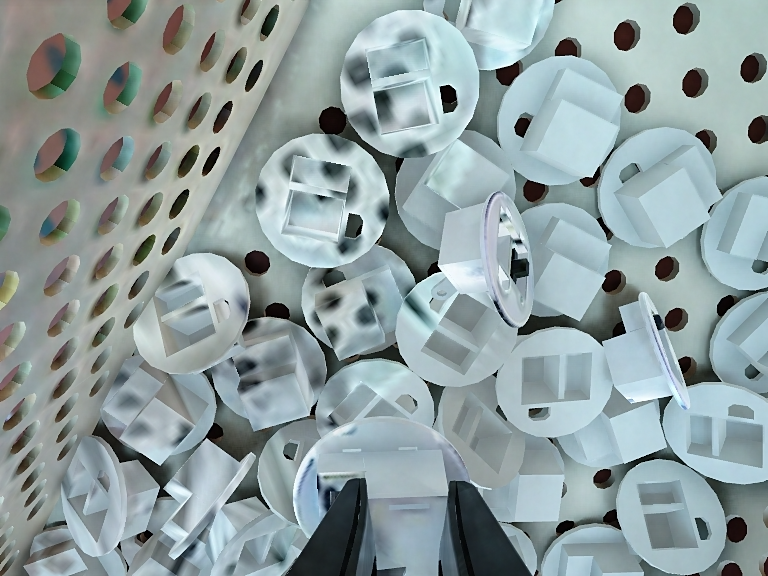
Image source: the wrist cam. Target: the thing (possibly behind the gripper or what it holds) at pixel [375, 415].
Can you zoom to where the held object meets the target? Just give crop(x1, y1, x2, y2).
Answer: crop(100, 116, 560, 576)
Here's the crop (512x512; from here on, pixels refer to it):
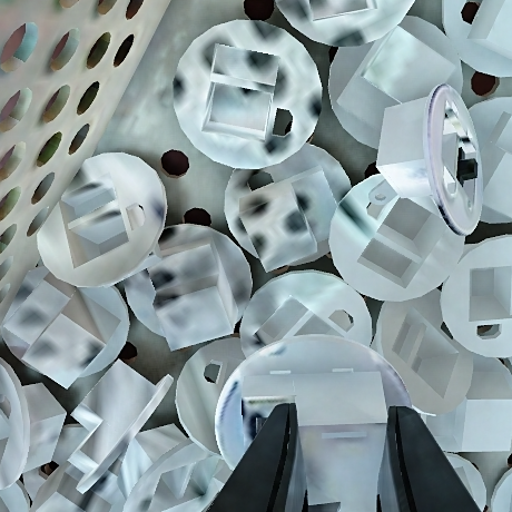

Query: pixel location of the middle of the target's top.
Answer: (306, 333)

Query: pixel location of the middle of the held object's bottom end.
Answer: (314, 416)

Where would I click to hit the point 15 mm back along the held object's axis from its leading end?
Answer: (317, 479)

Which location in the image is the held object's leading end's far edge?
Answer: (321, 495)

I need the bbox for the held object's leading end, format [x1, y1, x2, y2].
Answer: [218, 330, 409, 495]

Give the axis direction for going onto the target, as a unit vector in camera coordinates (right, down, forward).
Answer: [-0.06, -0.27, 0.96]

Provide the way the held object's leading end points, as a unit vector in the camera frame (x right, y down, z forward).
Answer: [-0.03, -0.27, 0.96]

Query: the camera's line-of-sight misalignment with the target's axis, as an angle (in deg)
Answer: 29 deg

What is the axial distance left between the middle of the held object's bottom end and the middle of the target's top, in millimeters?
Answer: 47 mm

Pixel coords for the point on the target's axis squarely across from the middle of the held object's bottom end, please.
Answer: (318, 464)

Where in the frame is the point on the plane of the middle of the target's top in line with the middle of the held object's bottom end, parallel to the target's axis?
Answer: (302, 297)

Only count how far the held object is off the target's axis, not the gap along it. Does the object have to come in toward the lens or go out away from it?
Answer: out

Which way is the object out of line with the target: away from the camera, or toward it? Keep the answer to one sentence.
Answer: It is out of line toward the camera.

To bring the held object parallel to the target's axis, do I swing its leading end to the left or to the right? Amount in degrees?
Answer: left, 2 deg
